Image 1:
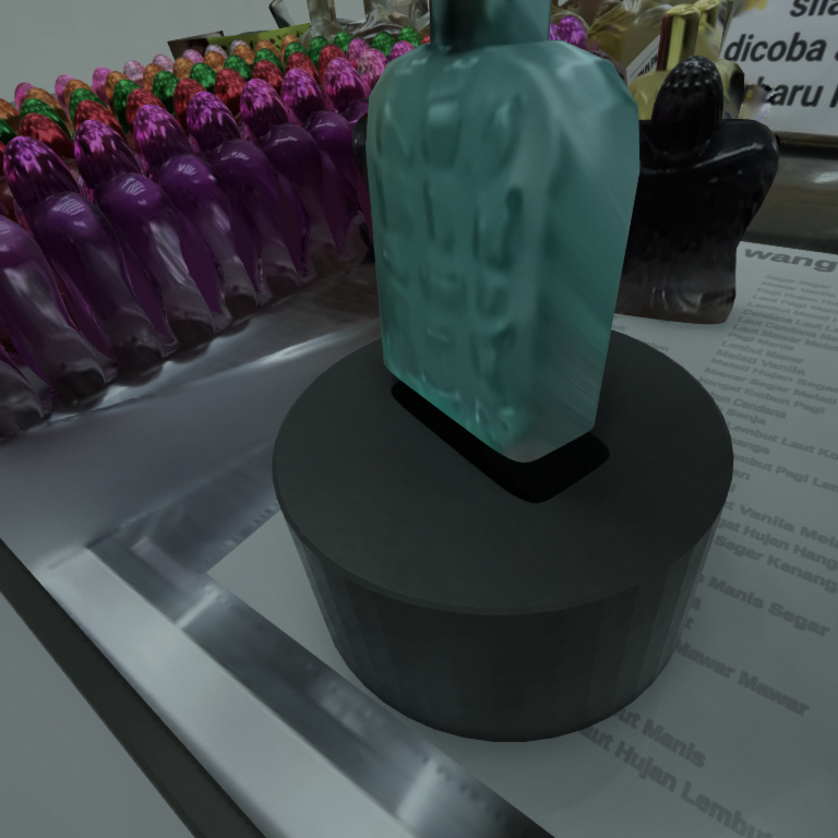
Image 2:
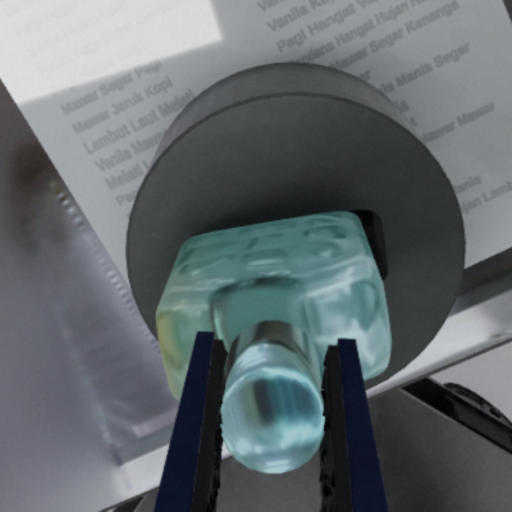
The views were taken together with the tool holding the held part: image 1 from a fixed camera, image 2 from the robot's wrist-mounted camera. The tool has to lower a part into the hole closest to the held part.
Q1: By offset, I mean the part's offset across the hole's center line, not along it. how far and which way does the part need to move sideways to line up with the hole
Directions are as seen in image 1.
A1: 2.3 mm right
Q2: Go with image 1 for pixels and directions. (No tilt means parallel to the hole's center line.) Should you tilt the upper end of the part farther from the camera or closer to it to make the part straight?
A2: closer
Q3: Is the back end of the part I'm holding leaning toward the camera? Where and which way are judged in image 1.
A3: No.
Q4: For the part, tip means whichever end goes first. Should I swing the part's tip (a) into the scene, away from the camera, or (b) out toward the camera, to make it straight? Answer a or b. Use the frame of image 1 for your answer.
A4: a
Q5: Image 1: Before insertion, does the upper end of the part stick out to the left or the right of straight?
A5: right
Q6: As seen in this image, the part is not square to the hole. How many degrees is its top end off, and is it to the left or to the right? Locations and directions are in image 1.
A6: 4 degrees, to the right
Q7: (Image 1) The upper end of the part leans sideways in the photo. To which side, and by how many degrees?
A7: Right, 4°
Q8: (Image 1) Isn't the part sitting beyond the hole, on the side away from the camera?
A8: Yes
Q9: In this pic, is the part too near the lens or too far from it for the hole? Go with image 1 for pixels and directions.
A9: Too far
